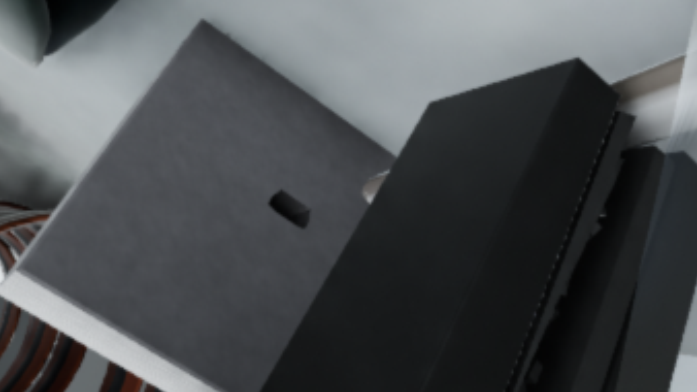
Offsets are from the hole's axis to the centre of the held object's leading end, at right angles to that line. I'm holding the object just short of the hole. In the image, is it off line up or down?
down

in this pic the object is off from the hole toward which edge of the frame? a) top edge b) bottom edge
b

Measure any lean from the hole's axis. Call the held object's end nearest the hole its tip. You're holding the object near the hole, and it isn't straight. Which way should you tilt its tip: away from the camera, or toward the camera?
away

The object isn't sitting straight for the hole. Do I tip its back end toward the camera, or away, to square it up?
Toward

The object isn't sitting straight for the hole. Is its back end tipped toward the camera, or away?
Away
